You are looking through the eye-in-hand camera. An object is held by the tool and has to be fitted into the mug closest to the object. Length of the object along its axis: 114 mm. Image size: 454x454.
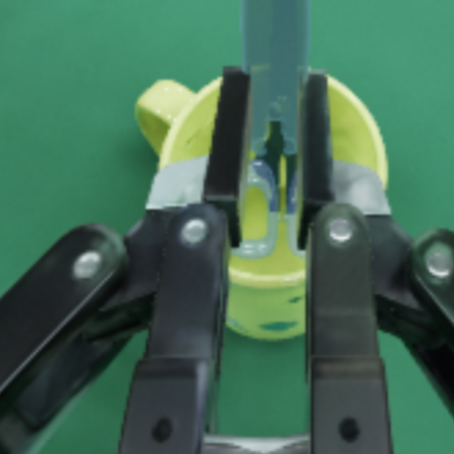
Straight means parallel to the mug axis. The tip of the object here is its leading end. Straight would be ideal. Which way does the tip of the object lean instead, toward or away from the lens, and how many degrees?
Away from the lens, 4°
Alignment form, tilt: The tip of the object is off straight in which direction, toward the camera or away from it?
The tip is off straight by 4° away from the camera.
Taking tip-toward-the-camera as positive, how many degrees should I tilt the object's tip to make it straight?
4 degrees
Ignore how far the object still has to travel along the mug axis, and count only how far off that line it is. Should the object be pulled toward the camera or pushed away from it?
pushed
